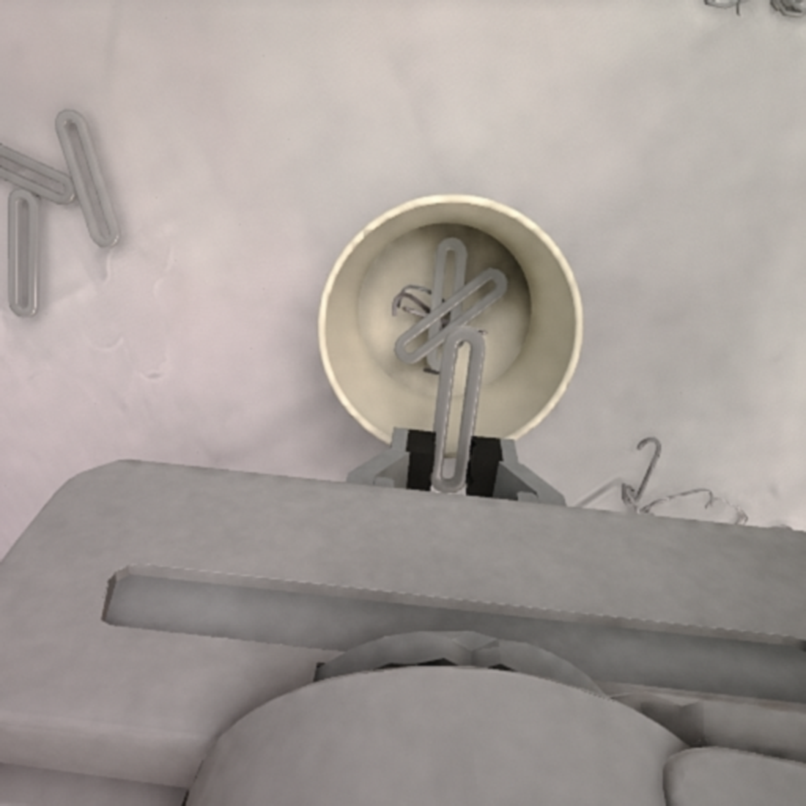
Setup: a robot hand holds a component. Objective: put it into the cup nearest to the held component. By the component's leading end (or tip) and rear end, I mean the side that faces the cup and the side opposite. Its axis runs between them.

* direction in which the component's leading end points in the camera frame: [0.05, -0.29, 0.96]
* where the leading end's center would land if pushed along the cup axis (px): (453, 399)

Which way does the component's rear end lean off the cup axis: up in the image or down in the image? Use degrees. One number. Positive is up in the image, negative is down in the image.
-1
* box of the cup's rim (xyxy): [325, 202, 576, 451]

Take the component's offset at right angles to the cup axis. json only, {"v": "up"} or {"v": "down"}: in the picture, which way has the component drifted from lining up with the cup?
{"v": "down"}
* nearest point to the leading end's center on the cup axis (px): (450, 342)

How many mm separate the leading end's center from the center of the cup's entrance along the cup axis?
Can't tell exactly from nearly end-on: about 0 to 21 mm. A look from the side would settle it.

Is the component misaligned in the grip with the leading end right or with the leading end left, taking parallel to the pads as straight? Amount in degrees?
Unclear from this view: probably between 23° left and 10° right. A closer look or another angle would help.
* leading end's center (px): (455, 411)
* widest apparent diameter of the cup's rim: 253 px
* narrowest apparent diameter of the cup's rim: 248 px
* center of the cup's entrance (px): (448, 334)
